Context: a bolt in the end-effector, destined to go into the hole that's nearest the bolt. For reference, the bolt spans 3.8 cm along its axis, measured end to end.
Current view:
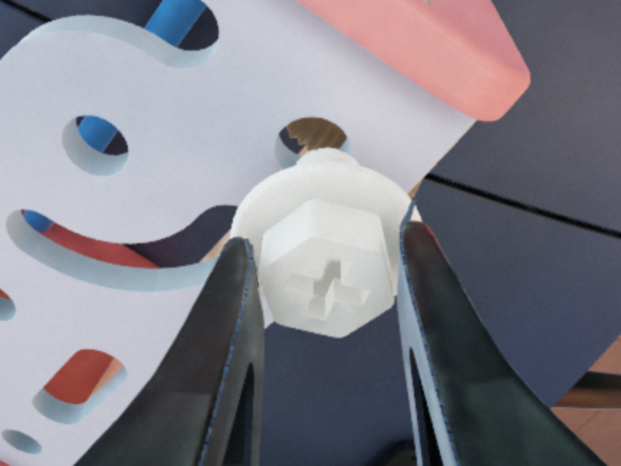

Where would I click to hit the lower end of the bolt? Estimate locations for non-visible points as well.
(325, 172)

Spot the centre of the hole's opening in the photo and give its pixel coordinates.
(312, 150)

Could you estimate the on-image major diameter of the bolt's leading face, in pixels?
63 px

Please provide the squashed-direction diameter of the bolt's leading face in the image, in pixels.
53 px

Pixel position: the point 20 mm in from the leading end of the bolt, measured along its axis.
(325, 227)

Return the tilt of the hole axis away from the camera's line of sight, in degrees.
31°

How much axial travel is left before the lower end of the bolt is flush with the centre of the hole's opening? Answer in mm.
1.6 mm

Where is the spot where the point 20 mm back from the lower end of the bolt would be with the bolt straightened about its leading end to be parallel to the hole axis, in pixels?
(323, 232)

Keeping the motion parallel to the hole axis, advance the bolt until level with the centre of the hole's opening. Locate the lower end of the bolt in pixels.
(325, 168)

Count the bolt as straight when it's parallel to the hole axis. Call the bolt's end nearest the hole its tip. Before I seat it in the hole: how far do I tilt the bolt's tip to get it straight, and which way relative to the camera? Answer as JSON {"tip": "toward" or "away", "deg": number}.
{"tip": "toward", "deg": 3}

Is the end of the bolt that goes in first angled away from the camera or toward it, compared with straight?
away

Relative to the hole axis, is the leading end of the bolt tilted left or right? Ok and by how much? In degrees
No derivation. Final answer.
Left, 1°

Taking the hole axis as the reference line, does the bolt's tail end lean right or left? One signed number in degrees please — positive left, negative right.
-1

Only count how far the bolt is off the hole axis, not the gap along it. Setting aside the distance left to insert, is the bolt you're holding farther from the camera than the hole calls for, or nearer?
Farther

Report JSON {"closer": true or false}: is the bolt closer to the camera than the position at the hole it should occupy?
{"closer": false}
